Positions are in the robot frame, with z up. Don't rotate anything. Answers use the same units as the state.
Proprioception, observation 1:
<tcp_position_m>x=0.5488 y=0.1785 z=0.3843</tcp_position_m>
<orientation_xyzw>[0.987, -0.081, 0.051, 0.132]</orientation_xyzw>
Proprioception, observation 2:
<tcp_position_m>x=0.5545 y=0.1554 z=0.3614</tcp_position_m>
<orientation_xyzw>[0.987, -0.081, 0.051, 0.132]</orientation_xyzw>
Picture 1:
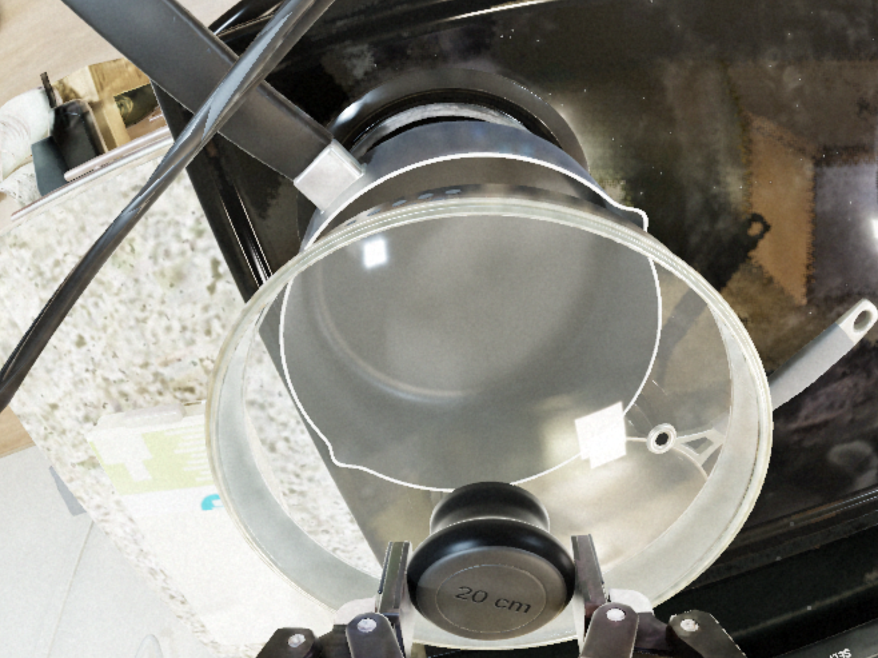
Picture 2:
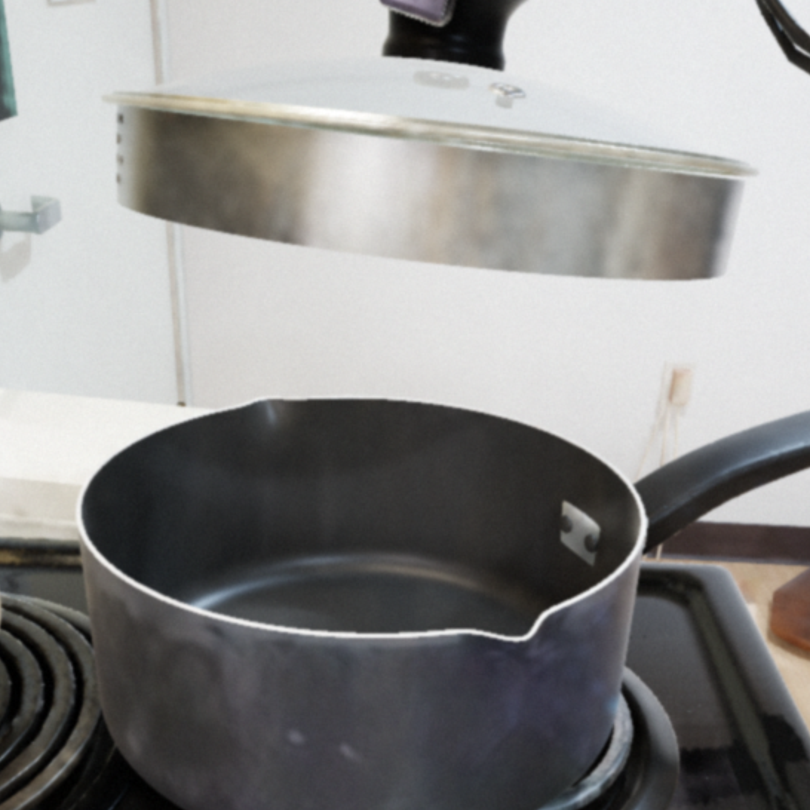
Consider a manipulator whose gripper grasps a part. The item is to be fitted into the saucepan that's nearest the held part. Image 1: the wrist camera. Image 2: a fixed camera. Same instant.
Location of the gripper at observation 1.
x=0.5488 y=0.1785 z=0.3843
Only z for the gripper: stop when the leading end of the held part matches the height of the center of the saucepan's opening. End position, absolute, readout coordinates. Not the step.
x=0.5545 y=0.1554 z=0.2674
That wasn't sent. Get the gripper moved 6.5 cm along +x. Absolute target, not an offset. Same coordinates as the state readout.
x=0.6195 y=0.1554 z=0.3614
